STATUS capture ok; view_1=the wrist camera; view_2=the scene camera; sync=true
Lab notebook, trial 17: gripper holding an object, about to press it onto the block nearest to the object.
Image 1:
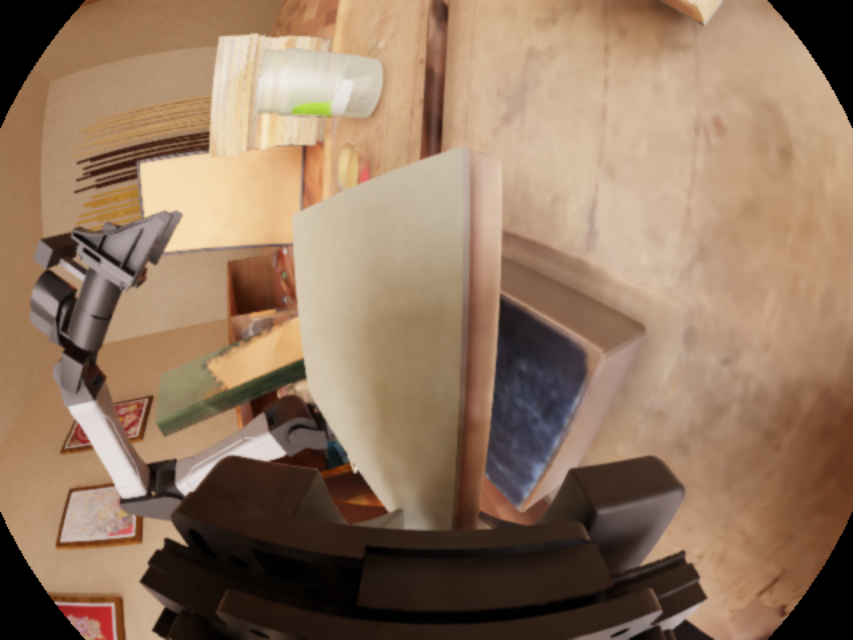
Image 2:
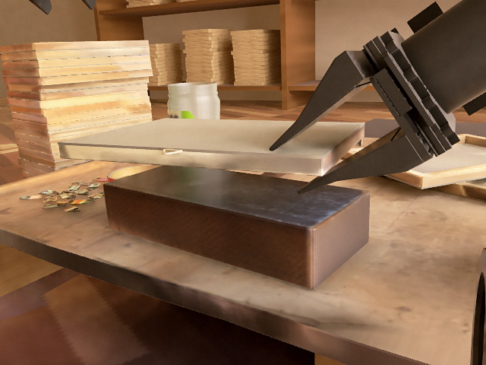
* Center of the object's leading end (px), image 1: [356, 341]
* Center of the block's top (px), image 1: [412, 328]
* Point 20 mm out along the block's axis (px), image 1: [383, 334]
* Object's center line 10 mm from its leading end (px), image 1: [340, 344]
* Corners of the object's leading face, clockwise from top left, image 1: [307, 214], [502, 155], [471, 568], [322, 389]
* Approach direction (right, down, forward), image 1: [0.84, -0.17, 0.52]
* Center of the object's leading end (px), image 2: [222, 146]
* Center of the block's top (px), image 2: [226, 187]
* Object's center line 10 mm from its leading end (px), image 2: [222, 135]
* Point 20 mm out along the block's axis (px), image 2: [224, 165]
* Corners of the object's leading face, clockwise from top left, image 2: [59, 158], [165, 130], [364, 136], [323, 176]
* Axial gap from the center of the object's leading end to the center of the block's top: 37 mm
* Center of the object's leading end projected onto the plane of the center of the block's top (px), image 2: [225, 187]
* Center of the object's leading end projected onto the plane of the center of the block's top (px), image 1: [412, 329]

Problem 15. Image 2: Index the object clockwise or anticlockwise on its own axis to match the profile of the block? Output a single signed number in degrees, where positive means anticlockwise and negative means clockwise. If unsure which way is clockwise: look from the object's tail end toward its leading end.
-13

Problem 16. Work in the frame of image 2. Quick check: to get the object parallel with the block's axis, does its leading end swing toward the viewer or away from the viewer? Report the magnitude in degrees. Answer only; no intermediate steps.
Away, 1 degree

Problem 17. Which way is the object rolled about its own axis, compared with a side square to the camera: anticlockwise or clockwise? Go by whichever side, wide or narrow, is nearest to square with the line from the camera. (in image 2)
Clockwise

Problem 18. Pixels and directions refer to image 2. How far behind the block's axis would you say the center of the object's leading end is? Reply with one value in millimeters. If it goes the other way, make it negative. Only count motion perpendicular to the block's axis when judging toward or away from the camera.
0

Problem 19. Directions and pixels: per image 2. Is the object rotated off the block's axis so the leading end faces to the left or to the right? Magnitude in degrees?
Left, 1 degree

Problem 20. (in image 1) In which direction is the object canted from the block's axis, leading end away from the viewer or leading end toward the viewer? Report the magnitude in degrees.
Away, 1 degree

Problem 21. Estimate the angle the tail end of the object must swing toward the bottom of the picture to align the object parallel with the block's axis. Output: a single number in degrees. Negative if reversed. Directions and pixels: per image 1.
+1
